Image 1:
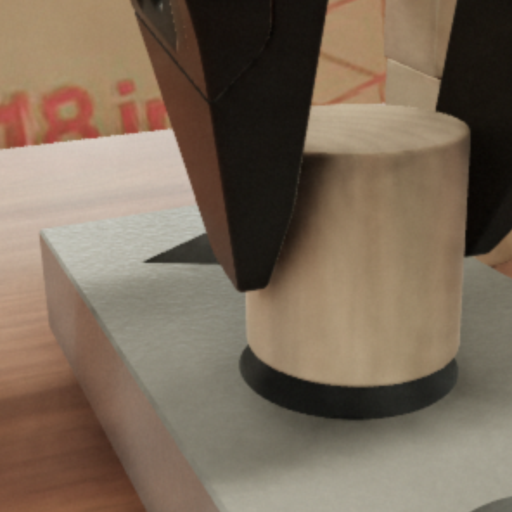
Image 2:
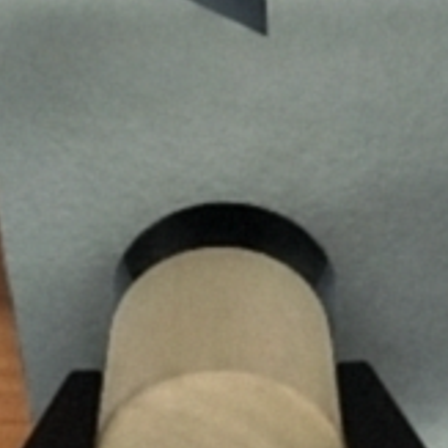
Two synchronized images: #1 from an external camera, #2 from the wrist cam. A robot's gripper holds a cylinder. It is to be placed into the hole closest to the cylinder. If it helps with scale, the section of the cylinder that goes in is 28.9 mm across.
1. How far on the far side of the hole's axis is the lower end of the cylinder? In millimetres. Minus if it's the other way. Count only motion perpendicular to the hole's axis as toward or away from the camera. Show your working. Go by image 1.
Image 1: leading end at (350, 338), hole at (346, 362)
Image 2: leading end at (219, 340), hole at (224, 304)
Let g be the gap along the axis, d the offset away from image 1's camera, and s the offset to the right in image 1
s ≈ 0.6 mm
In image 1 it looks 3.4 mm out along the axis: 0.88 g + 0.47 d = 3.4
In image 2 it looks 4.8 mm out along the axis: 0.52 g - 0.78 d + 0.35 s = 4.8
Solving: g = 5.2 mm, d = -2.4 mm
Final answer: -2.4

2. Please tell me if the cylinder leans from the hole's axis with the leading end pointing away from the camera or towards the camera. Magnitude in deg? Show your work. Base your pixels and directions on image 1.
Leading end at (350, 338)
20 mm back along its center line: (354, 200)
If it were straight, that would be at (352, 201)
The difference has a component of 0.8 px away from the camera
At about 2.41 px/mm, that's 0.8 / 2.41 = 0.3 mm
Its rear end leans asin(0.3 / 20) = 1° that way, so its leading end points towards the camera
Final answer: towards, 1°
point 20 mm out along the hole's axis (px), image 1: (348, 231)
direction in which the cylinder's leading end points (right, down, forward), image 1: [0.04, 0.94, 0.34]
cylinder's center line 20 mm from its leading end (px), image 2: (219, 430)
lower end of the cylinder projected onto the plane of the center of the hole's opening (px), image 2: (220, 320)
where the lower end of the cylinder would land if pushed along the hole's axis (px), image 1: (350, 371)
